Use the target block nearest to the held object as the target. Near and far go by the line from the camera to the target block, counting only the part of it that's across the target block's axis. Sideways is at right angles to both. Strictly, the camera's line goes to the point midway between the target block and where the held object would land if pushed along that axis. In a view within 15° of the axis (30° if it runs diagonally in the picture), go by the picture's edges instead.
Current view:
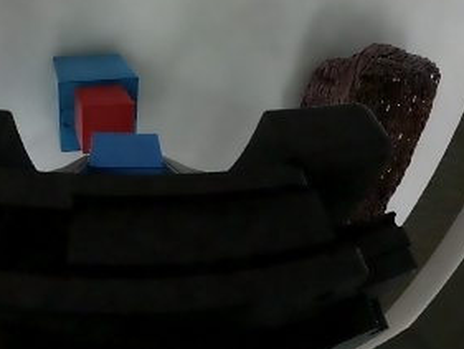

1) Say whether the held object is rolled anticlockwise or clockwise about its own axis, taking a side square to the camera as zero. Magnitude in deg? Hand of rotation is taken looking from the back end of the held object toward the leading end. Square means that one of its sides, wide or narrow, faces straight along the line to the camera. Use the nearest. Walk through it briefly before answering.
Across its leading end, its midline runs from (92, 158) to (155, 160)
Square to the camera, that would run from (92, 159) to (155, 159)
So it's rolled about 2° clockwise
Final answer: Clockwise, 2 deg

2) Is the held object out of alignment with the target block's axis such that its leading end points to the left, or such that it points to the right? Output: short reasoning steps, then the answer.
Leading end at (124, 159)
10 mm back along its center line: (124, 171)
If it were straight, that would be at (129, 171)
The difference has a component of 5.0 px to the left
At about 2.28 px/mm, that's 5.0 / 2.28 = 2.2 mm
Its back end leans asin(2.2 / 10) = 13° that way, so its leading end points to the right
Final answer: Right

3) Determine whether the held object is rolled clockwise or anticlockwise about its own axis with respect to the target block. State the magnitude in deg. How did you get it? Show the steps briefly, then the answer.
Across its leading end, its midline runs from (92, 158) to (155, 160)
Matched to the target block, that would run from (92, 159) to (155, 159)
So it's rolled about 1° clockwise
Final answer: Clockwise, 1 deg

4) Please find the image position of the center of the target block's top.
(108, 129)

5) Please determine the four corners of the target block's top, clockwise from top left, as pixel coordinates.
(81, 107), (134, 102), (133, 149), (82, 155)

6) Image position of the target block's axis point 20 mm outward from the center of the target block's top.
(117, 148)

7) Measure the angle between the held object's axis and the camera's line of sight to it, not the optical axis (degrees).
32 deg

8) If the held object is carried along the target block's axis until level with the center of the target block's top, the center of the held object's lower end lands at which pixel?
(108, 126)

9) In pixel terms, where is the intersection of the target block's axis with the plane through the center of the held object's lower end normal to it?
(124, 163)
